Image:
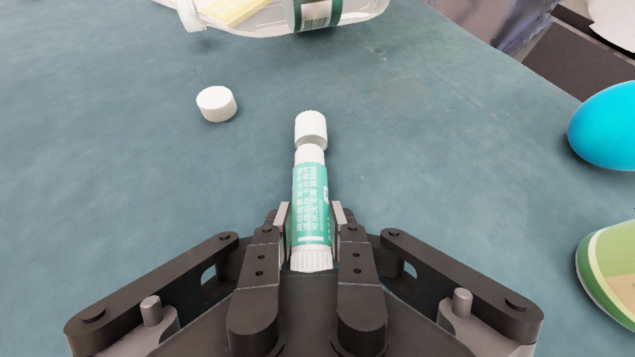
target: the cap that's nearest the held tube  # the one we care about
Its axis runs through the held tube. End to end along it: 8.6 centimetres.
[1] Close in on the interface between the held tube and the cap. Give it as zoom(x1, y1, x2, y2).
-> zoom(220, 110, 380, 270)
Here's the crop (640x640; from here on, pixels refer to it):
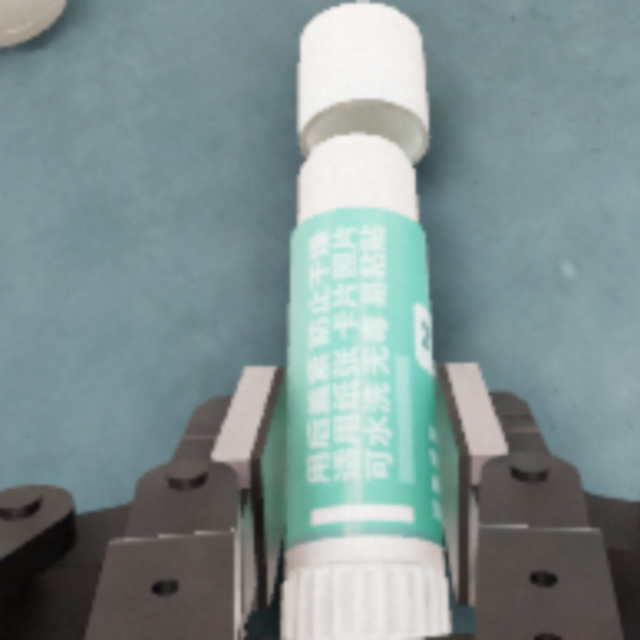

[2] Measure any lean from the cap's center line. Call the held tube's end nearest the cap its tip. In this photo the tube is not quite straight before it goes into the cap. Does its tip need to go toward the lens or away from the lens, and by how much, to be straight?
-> Away from the lens, 2°

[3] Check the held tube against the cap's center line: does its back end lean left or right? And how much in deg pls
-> left, 1°

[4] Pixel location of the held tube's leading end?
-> [357, 163]

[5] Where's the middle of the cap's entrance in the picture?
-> [364, 142]

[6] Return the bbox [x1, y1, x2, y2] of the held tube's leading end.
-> [307, 133, 406, 190]

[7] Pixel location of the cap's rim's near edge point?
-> [363, 104]

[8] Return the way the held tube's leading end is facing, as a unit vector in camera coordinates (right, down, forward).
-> [-0.03, -0.88, 0.47]

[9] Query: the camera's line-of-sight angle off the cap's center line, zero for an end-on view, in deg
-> 52°

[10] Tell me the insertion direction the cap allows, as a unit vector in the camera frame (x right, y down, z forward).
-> [-0.04, -0.86, 0.51]

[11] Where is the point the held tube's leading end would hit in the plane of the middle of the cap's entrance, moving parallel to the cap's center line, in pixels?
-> [356, 135]

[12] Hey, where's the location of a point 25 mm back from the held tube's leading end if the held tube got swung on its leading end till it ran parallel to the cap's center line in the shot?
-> [360, 278]
